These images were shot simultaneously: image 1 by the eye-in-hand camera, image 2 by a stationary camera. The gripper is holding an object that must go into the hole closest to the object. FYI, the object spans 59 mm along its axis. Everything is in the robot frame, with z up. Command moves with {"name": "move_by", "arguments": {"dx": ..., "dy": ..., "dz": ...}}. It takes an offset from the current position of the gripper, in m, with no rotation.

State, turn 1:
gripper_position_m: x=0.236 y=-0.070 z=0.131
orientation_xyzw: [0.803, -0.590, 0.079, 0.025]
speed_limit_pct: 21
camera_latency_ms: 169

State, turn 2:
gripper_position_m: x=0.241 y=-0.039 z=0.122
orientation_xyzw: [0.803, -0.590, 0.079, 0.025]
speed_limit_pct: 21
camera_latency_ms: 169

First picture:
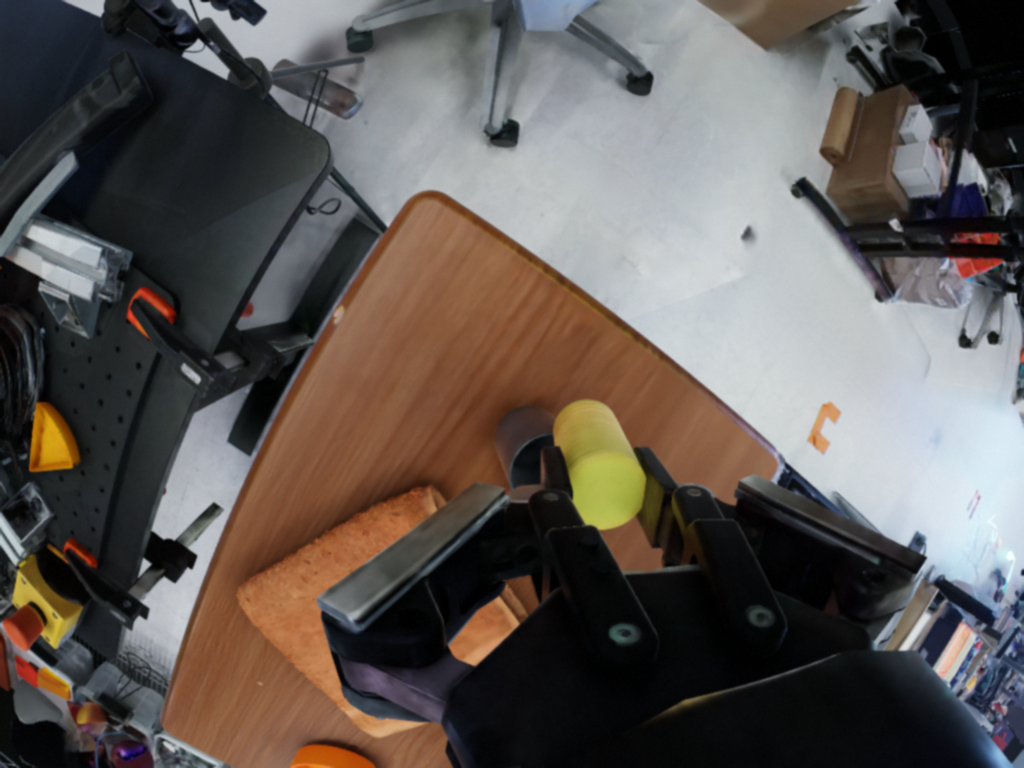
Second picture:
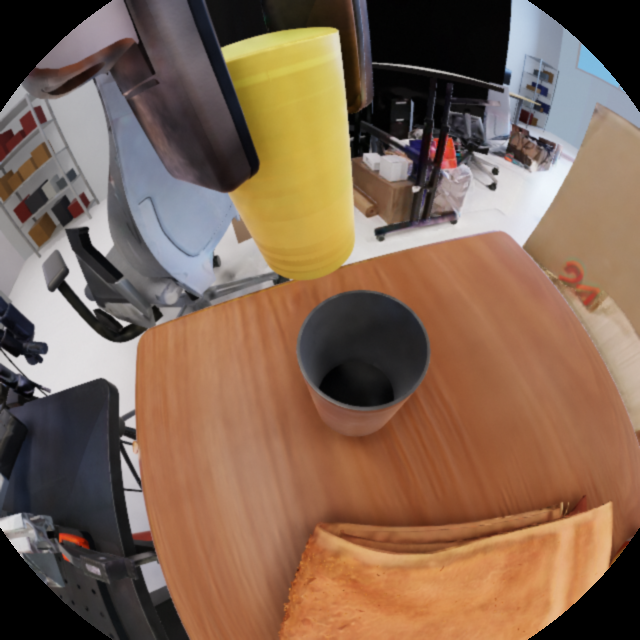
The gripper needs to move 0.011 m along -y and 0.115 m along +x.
{"name": "move_by", "arguments": {"dx": 0.115, "dy": -0.011, "dz": 0.000}}
